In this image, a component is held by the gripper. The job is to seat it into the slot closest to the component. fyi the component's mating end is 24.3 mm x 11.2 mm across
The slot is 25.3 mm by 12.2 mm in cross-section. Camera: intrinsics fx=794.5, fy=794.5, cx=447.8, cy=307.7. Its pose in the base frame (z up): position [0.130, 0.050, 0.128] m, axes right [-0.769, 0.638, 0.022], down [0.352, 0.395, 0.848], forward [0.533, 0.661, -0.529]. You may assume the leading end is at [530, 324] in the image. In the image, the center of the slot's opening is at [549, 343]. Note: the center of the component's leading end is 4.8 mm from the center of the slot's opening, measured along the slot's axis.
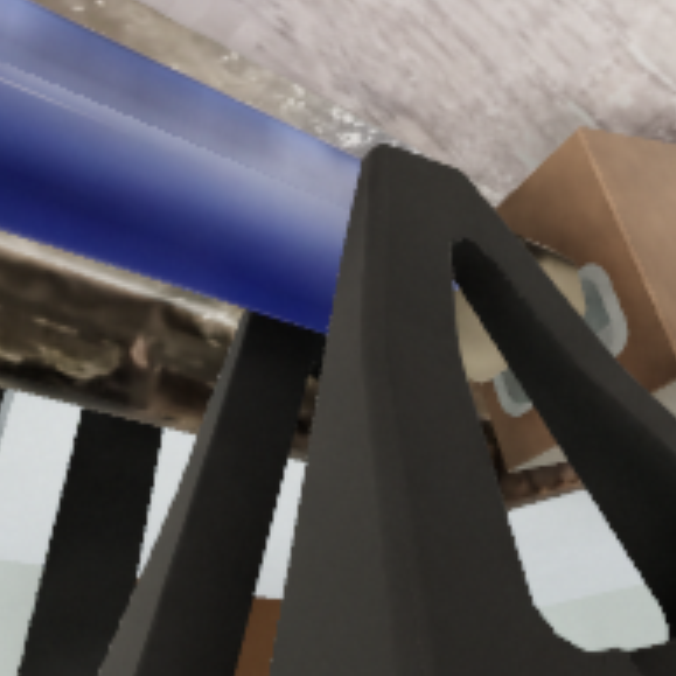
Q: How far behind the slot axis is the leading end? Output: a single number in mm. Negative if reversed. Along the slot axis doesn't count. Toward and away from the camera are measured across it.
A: -0.9
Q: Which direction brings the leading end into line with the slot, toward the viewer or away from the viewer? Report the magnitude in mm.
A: 0.9 mm away
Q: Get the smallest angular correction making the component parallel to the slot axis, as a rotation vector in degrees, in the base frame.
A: [-17, -3, 7]
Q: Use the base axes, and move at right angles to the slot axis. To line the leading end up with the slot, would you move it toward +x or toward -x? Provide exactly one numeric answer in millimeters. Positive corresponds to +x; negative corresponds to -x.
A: +1.7
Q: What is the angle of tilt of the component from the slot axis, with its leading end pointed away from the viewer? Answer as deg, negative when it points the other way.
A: 0
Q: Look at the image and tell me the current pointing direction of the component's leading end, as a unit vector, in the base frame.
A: [-0.18, 0.98, -0.03]
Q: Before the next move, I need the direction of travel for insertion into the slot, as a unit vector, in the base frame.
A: [-0.28, 0.91, -0.32]
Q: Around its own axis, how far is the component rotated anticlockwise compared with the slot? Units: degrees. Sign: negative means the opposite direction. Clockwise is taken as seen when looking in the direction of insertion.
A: +4
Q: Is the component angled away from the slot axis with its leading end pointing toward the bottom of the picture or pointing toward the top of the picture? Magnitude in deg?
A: 18° down
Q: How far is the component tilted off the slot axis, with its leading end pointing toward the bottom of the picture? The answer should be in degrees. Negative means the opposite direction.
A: +18
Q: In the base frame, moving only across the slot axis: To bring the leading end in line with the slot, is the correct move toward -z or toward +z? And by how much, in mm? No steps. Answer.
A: 2.4 mm +z
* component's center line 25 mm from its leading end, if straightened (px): [393, 328]
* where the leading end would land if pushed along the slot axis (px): [552, 323]
